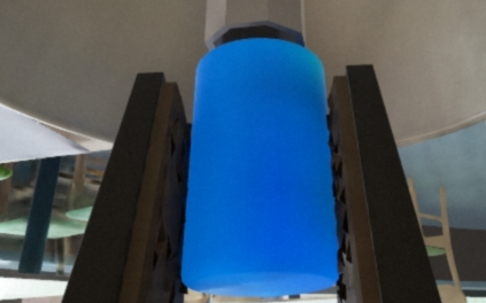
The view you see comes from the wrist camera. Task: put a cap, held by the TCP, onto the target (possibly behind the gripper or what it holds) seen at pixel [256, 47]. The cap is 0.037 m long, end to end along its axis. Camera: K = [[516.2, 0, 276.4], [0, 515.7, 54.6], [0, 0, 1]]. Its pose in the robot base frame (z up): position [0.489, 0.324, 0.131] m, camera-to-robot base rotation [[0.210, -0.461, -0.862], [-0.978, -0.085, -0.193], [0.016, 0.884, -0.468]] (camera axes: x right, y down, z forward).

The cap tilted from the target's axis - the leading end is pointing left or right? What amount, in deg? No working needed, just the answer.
0°
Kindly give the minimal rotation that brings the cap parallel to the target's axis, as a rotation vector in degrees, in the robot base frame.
[1, -5, 0]
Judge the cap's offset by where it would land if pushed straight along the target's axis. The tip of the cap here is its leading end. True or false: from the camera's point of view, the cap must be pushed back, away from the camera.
False
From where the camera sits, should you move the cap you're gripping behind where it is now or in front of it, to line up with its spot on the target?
In front
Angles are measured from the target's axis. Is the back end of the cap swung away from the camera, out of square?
No
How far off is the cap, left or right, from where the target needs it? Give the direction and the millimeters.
1 mm right
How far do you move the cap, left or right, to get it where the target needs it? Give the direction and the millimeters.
1 mm left
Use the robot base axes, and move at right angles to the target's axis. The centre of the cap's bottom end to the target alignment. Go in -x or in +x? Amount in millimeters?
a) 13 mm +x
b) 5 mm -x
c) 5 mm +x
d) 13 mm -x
c
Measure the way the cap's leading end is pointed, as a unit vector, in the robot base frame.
[-0.09, -0.01, -1.00]
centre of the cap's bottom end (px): [260, 73]
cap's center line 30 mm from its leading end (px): [261, 236]
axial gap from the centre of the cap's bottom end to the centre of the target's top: 3 mm
